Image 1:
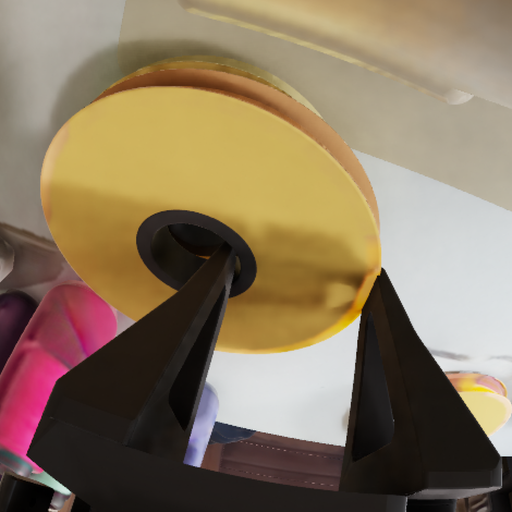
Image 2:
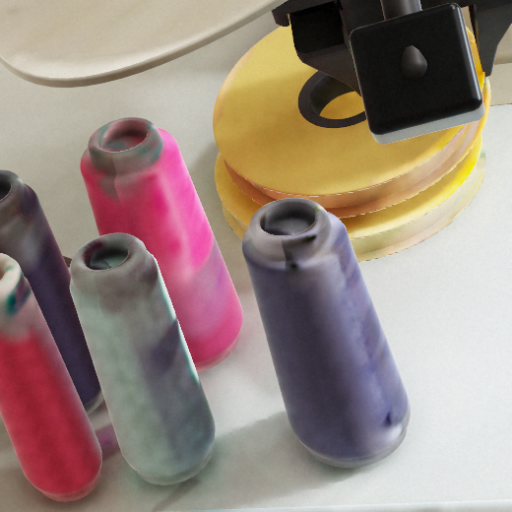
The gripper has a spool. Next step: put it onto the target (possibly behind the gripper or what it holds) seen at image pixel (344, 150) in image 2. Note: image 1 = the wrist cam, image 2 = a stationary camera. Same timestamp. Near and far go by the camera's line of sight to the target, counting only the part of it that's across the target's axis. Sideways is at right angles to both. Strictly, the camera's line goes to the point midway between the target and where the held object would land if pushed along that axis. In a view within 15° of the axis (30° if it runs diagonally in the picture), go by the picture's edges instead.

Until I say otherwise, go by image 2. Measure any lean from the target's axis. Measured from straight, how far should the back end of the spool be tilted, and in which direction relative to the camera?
7°, away from the camera
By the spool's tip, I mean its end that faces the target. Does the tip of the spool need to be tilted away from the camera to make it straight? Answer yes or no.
no
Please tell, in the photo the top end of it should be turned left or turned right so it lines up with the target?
right
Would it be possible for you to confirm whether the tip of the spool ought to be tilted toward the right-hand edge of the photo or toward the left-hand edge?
It ought to be tilted toward the left-hand edge.
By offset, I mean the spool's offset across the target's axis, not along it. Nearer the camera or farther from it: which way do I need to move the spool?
Nearer the camera.
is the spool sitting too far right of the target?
yes
